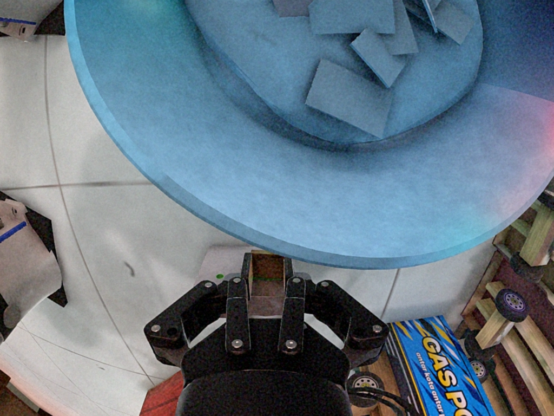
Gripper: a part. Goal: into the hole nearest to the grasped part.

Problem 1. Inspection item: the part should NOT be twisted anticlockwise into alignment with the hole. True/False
False
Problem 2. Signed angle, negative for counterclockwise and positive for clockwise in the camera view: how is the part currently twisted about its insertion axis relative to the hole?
6°
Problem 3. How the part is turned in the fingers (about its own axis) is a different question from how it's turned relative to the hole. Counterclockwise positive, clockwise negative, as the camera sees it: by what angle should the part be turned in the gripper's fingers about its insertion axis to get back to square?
7°
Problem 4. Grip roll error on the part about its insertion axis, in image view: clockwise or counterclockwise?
clockwise
